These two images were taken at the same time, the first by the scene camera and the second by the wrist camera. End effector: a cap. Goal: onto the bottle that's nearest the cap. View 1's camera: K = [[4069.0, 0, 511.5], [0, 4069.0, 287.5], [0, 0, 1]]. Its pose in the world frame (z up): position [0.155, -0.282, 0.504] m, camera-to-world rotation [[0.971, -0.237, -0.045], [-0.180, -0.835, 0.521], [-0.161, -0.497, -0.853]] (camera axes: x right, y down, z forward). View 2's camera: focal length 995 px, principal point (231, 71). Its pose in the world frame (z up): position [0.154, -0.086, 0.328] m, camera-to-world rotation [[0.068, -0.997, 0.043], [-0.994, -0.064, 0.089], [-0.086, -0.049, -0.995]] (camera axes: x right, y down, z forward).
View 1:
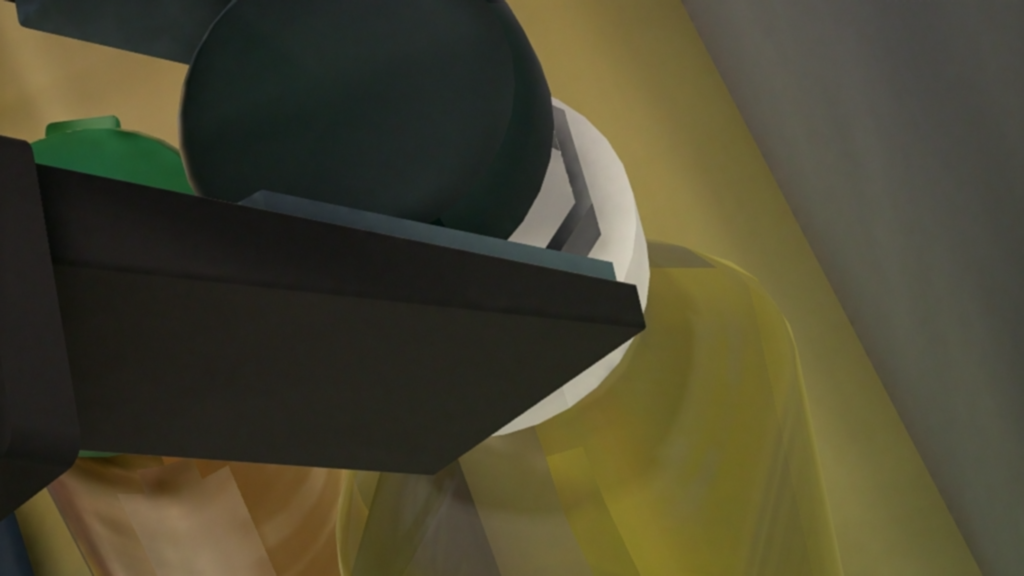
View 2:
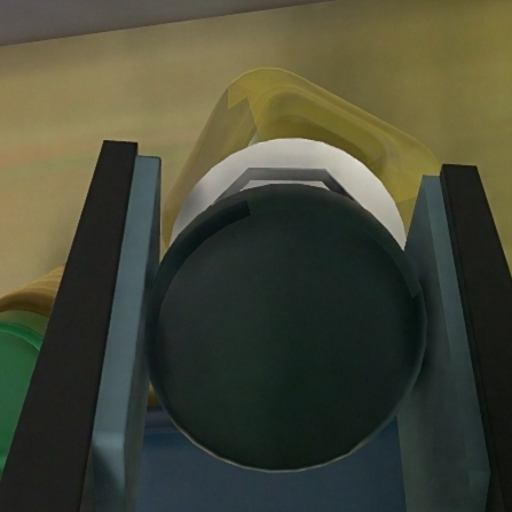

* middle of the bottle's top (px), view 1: (444, 196)
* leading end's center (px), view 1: (375, 140)
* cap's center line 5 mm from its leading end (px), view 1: (361, 115)
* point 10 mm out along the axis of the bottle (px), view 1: (424, 137)
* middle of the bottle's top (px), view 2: (285, 266)
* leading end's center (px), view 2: (281, 316)
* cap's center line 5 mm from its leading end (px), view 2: (284, 328)
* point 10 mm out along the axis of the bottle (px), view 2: (282, 278)
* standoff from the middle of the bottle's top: 11.6 mm
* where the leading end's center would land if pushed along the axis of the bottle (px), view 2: (284, 298)
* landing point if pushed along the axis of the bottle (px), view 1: (399, 208)
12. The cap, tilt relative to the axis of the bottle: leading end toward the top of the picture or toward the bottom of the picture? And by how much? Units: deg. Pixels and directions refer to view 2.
4° up
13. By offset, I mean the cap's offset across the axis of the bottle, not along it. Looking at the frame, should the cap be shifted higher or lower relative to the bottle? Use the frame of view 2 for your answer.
Higher
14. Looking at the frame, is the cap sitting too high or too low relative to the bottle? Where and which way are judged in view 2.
Too low
